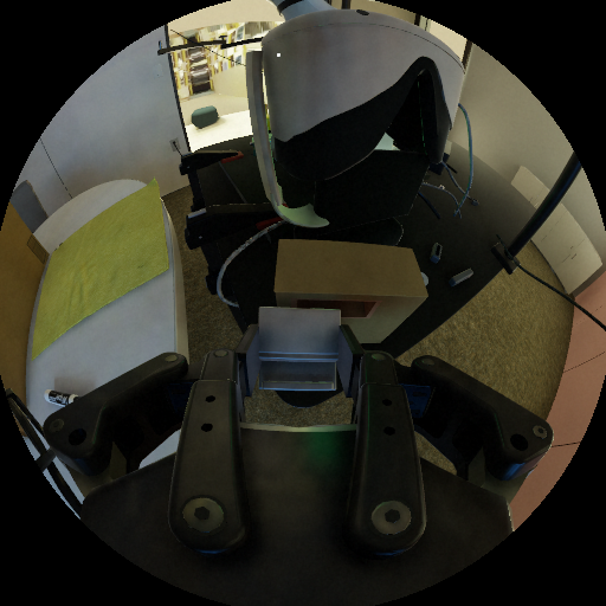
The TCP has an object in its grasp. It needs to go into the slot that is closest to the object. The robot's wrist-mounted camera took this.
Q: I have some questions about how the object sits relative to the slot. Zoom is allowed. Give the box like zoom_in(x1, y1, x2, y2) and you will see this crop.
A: zoom_in(100, 180, 390, 470)
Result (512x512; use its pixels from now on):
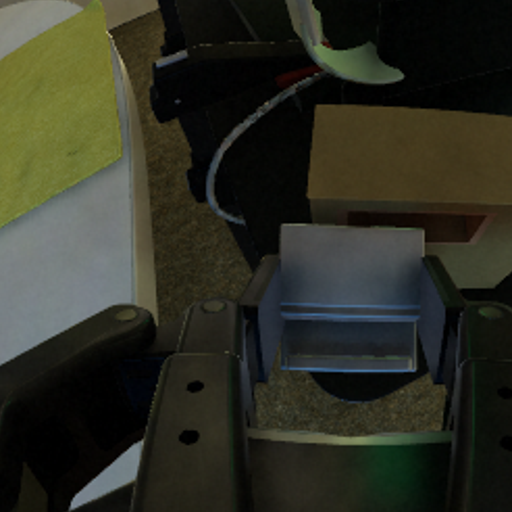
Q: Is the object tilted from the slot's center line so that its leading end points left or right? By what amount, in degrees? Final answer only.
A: Right, 1°
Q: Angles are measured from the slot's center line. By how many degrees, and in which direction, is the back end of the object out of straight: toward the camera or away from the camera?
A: 7°, away from the camera
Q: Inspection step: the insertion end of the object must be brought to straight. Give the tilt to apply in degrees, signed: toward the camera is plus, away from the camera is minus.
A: -7°
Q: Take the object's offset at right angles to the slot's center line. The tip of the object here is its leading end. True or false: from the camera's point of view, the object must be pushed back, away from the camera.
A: True
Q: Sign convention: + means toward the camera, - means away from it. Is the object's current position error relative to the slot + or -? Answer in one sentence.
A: The error is +.
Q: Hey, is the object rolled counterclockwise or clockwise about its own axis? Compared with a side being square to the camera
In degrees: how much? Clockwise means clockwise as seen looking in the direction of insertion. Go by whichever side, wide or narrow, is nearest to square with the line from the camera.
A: Clockwise, 2°
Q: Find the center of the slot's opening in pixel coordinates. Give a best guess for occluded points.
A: [414, 228]
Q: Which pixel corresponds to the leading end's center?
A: [351, 235]
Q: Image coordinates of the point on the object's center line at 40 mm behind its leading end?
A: [349, 364]
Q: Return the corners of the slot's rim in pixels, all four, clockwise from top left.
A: [346, 211], [487, 215], [468, 242], [345, 240]
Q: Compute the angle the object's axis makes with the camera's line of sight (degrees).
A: 71°
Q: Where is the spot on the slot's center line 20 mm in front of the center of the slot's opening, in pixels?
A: [417, 287]
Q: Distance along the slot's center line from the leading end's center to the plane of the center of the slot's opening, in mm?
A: 3 mm
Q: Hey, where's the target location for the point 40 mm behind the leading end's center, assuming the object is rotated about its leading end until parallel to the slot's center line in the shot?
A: [350, 363]
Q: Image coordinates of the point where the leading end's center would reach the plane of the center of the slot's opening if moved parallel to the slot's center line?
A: [351, 227]
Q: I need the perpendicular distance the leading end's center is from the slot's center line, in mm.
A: 20 mm
